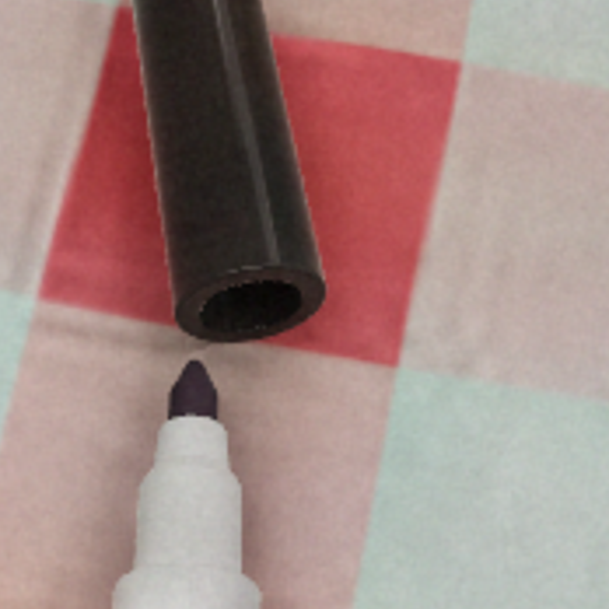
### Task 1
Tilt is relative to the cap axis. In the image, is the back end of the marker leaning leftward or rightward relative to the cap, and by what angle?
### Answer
Leftward, 9.7°

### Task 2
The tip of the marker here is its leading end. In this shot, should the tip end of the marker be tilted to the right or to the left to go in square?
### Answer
It should be tilted to the left.

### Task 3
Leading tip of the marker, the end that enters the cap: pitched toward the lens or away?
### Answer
Away

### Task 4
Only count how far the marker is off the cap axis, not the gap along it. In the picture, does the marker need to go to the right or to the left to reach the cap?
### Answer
It needs to go to the right.
